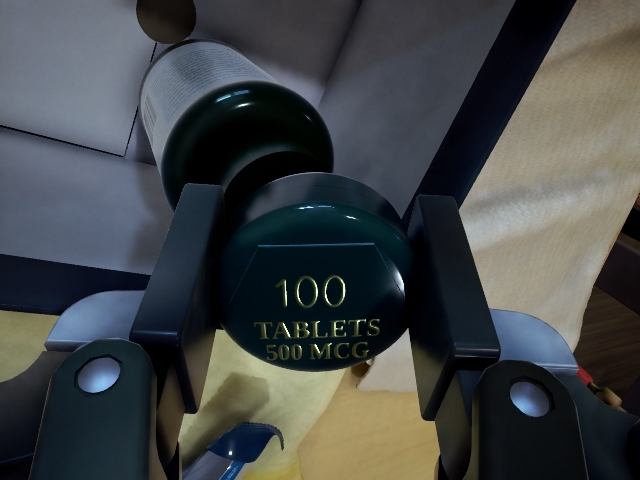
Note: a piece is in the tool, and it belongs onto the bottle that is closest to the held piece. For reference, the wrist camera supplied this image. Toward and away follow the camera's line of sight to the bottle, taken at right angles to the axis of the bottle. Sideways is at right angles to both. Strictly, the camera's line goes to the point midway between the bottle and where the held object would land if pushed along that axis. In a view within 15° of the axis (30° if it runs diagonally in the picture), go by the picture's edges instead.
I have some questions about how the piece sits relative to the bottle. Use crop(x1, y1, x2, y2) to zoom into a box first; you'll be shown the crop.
crop(140, 80, 430, 370)
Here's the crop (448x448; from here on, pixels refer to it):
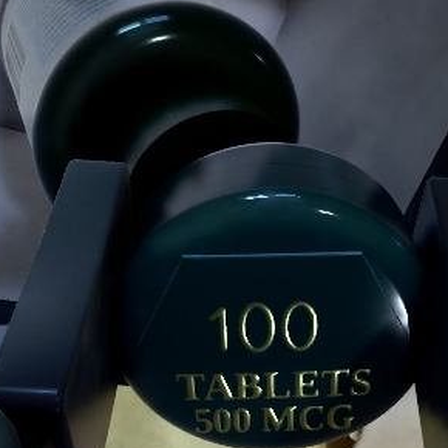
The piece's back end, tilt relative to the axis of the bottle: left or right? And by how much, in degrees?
left, 18°
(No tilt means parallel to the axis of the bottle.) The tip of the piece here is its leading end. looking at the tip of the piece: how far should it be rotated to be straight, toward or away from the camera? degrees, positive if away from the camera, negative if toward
-10°
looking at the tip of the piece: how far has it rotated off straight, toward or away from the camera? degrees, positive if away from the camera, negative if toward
+10°
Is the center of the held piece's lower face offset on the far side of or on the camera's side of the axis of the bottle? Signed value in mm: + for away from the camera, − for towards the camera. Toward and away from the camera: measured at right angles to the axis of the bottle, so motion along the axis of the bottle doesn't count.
0.6
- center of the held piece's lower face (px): (270, 271)
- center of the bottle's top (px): (218, 201)
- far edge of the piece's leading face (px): (331, 366)
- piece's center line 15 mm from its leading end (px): (273, 341)
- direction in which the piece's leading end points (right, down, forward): [-0.03, -0.53, 0.85]
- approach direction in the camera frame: [-0.39, -0.49, 0.78]
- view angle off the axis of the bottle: 33°
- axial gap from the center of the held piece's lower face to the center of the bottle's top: 21.1 mm
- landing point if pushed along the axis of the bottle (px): (221, 203)
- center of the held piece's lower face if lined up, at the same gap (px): (267, 269)
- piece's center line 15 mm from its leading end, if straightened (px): (317, 335)
